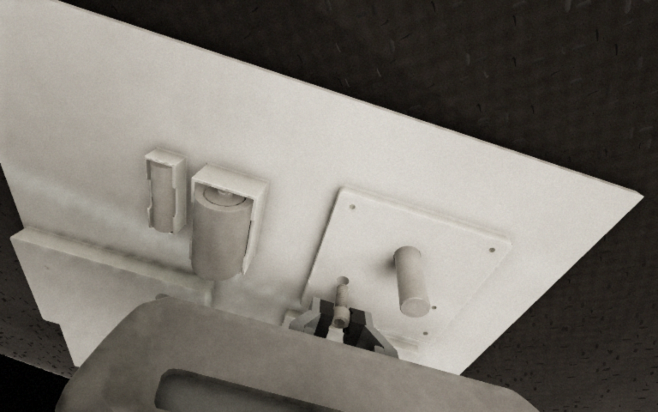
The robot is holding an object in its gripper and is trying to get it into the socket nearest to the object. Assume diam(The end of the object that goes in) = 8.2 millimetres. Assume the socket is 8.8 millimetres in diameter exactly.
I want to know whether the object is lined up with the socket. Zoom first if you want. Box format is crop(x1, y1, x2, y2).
crop(280, 230, 380, 330)
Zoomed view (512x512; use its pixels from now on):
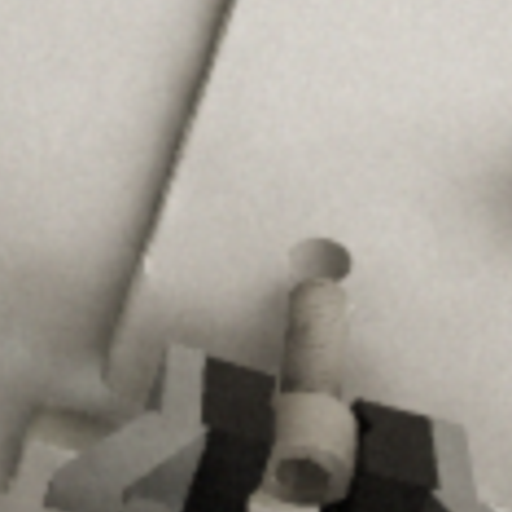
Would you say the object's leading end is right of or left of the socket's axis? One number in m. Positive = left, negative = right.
-0.0006
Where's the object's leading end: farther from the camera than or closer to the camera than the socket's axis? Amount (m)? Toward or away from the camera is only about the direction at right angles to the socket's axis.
Farther, 0.0039 m
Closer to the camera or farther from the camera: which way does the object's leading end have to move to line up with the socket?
Closer
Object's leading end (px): [319, 297]
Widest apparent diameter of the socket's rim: 64 px
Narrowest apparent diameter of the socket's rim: 45 px
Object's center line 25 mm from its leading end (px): [304, 453]
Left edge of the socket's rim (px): [287, 258]
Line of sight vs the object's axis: 49 deg
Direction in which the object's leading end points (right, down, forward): [0.11, -0.55, 0.83]
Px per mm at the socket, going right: 7.2
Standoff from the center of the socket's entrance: 0.0029 m
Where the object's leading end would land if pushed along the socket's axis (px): [321, 282]
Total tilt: 2 deg
